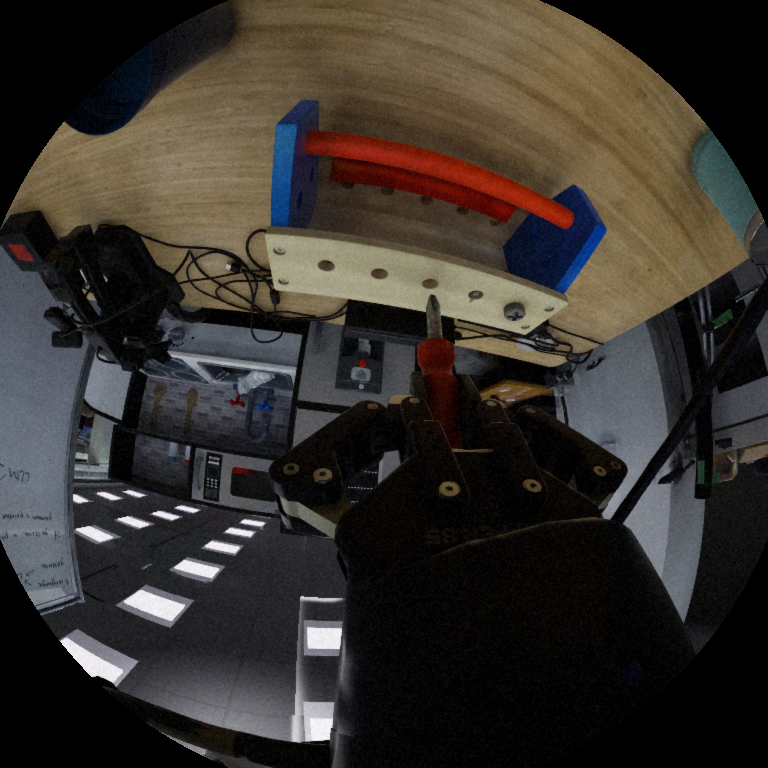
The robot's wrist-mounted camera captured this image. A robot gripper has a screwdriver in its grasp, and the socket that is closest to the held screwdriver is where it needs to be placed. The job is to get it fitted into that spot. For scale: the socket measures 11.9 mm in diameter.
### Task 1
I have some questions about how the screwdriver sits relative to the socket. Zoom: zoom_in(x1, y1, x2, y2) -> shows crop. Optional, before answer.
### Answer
zoom_in(390, 250, 490, 350)
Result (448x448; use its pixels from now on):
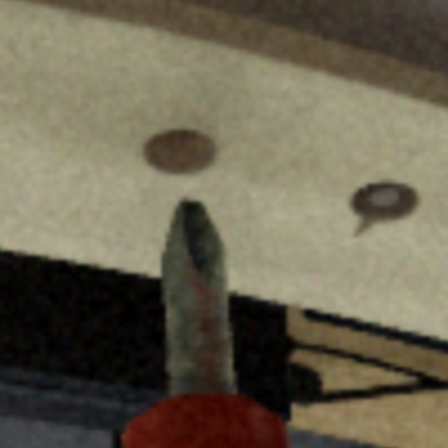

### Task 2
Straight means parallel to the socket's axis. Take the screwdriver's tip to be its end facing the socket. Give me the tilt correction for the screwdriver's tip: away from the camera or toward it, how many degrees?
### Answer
Toward the camera, 13°

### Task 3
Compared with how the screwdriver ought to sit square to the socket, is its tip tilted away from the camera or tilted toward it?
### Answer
Away from the camera

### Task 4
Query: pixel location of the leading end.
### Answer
(189, 206)

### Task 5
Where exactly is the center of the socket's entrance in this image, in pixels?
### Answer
(180, 153)

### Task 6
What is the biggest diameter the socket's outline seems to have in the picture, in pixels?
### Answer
70 px

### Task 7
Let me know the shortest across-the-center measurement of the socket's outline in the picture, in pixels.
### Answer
42 px

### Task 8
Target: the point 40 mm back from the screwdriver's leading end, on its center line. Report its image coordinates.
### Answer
(201, 382)

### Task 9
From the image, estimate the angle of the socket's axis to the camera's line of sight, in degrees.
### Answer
52°

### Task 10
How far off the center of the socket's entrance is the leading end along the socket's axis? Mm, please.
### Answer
9.0 mm

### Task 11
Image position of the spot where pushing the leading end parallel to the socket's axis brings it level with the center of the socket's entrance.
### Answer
(188, 165)
